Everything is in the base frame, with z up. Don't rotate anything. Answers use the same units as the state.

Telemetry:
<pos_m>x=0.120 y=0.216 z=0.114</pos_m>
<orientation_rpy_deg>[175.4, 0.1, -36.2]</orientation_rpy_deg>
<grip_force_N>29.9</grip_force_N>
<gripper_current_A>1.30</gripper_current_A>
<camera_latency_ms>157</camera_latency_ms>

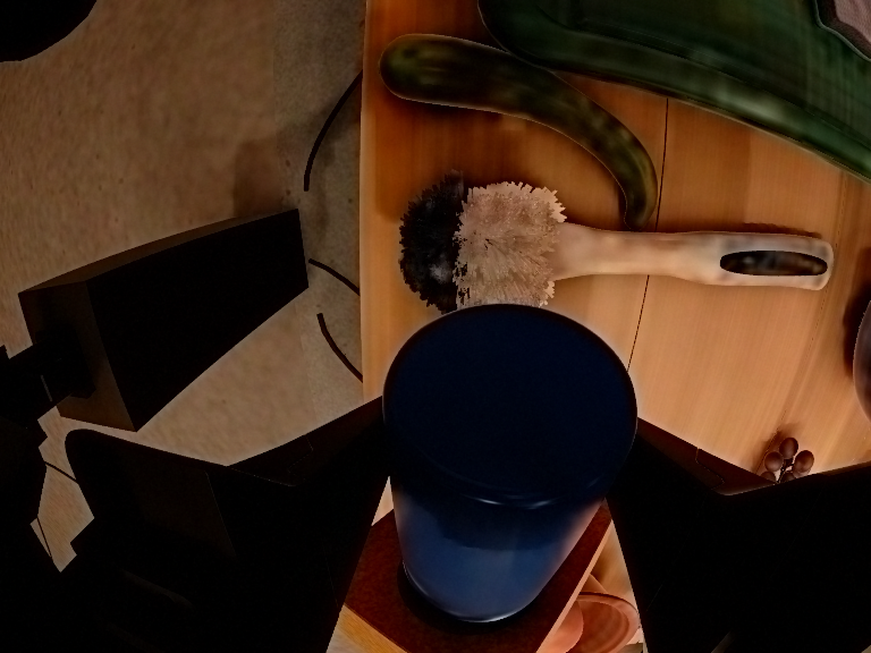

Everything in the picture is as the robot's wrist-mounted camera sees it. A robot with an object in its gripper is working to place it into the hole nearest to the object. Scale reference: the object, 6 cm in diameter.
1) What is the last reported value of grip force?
29.9 N

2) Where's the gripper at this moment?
x=0.120 y=0.216 z=0.114
